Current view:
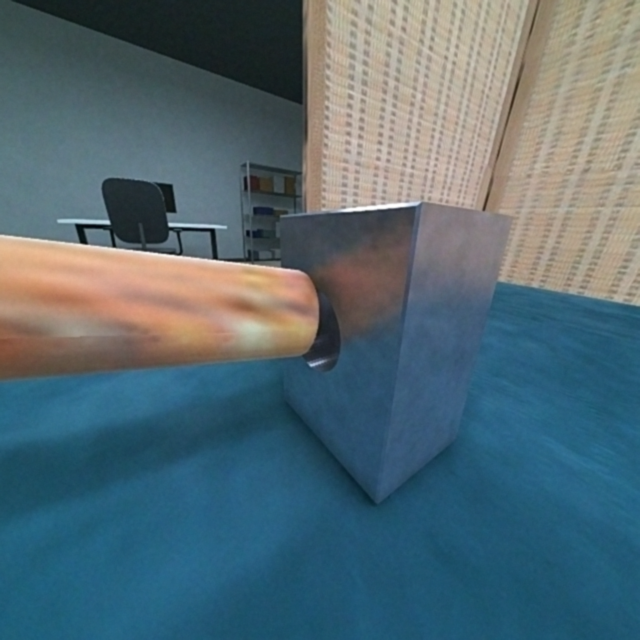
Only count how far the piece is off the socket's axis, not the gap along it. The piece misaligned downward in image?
No
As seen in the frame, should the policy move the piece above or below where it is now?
Below
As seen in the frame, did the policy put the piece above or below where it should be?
Above
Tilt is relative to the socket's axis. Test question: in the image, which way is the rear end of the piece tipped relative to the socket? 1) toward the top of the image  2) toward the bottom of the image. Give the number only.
1
